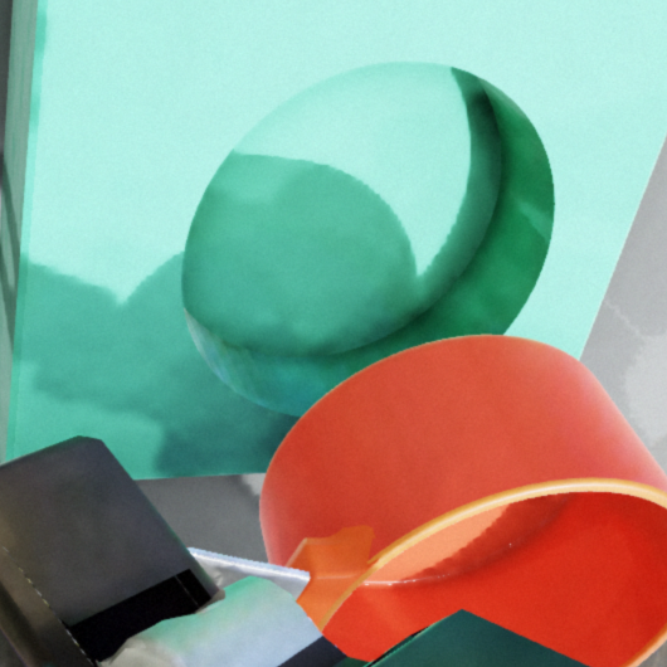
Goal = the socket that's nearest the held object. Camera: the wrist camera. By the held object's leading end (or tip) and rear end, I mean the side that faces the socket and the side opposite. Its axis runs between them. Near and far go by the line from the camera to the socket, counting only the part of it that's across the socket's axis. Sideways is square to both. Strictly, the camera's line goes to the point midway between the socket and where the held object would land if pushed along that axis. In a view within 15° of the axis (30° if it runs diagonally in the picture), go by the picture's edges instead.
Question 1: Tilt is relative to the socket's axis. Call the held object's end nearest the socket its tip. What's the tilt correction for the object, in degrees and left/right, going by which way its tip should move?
8° left

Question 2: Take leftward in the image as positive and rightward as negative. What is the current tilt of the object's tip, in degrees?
-8°

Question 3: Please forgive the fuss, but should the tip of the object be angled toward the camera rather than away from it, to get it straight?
No

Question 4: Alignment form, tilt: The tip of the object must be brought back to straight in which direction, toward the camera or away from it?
The tip must be brought back 4° away from the camera.

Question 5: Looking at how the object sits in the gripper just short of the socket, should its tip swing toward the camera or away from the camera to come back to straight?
Its tip should swing 4° away from the camera.

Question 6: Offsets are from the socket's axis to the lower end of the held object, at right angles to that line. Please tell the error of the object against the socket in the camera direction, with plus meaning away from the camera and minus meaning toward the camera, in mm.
+26.8 mm

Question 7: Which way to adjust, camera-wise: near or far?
Near.

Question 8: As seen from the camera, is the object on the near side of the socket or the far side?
far
